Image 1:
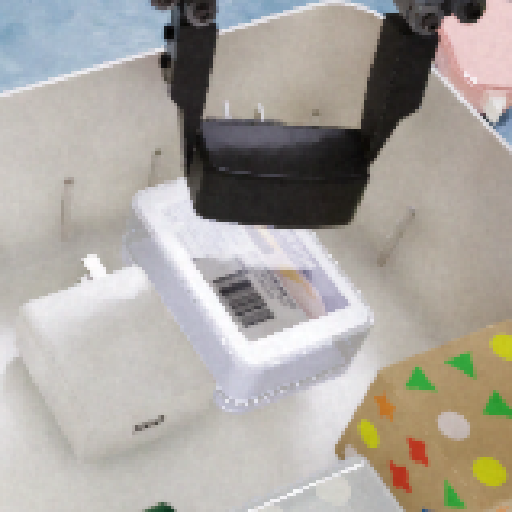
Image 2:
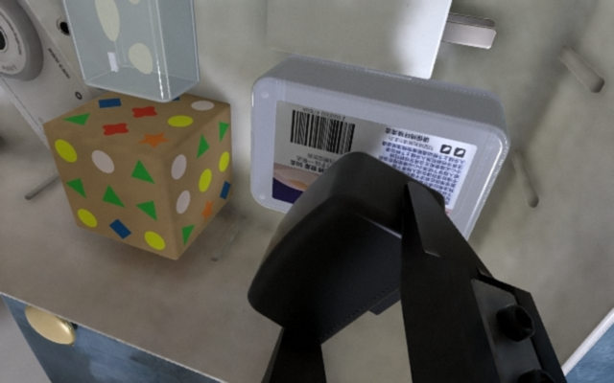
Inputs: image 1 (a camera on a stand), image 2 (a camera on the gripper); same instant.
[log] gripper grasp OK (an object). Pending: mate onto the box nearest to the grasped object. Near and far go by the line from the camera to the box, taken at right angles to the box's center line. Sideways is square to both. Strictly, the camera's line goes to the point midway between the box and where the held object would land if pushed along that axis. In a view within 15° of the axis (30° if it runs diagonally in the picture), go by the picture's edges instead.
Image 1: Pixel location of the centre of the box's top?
(249, 255)
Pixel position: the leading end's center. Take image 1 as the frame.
(268, 200)
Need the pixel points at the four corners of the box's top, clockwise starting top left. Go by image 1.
(124, 194), (253, 153), (384, 321), (245, 374)
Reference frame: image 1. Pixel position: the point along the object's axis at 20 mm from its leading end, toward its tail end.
(282, 158)
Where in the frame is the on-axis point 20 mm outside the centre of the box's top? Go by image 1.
(262, 221)
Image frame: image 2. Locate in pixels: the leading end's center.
(338, 225)
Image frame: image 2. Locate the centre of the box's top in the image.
(359, 174)
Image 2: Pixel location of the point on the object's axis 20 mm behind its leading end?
(325, 274)
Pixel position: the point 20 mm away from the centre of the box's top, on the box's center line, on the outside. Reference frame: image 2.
(345, 204)
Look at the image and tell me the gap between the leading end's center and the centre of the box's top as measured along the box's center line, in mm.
31 mm
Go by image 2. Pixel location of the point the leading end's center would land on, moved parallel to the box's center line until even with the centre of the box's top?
(360, 174)
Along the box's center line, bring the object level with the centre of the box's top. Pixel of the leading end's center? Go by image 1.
(248, 254)
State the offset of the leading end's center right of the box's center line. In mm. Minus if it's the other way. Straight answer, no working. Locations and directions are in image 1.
-1
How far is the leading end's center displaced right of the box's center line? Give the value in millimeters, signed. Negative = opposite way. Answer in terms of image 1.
-1
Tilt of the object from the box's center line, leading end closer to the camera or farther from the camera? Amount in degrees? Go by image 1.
closer, 5 degrees
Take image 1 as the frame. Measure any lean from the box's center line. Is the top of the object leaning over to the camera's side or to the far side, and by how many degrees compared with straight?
To the far side, 5 degrees.
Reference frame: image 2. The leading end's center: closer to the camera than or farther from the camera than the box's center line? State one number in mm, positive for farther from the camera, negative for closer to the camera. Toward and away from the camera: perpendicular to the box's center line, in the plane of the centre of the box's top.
0
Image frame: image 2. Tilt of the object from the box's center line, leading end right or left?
left
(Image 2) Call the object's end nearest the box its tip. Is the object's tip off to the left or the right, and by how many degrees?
The left, 5°
